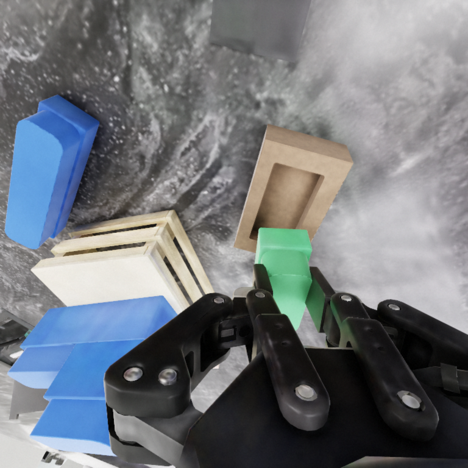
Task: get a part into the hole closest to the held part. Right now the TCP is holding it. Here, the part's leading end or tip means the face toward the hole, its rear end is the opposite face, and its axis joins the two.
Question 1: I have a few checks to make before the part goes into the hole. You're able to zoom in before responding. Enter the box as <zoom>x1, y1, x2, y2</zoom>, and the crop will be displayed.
<zoom>110, 90, 390, 370</zoom>
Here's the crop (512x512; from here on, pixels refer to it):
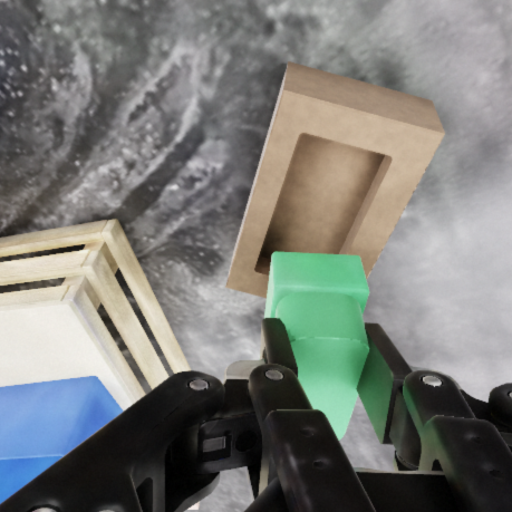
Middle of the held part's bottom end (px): (304, 315)
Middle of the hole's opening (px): (316, 220)
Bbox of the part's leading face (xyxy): [258, 250, 361, 367]
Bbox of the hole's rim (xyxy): [253, 131, 394, 291]
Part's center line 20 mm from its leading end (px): (309, 355)
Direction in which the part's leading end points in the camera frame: [0.03, -0.65, 0.76]
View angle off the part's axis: 46 deg
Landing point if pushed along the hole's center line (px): (306, 288)
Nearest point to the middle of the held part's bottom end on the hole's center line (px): (315, 245)

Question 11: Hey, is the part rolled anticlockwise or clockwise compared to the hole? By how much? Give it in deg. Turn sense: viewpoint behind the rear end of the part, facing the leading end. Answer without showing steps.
10 deg anticlockwise

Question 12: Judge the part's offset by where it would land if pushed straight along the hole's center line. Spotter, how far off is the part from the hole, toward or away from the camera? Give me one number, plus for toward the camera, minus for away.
-34.5 mm

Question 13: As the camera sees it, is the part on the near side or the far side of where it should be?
the far side

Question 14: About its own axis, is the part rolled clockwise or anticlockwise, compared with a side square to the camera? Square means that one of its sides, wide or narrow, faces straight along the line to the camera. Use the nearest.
Clockwise

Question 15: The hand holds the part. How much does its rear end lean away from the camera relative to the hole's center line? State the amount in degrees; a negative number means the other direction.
1

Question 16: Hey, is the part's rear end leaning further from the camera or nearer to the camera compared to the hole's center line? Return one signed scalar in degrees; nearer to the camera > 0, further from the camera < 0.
-1

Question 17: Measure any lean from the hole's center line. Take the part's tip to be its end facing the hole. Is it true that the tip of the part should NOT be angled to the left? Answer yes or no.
yes

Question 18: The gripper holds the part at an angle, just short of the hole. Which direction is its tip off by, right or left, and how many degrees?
Left, 7 degrees
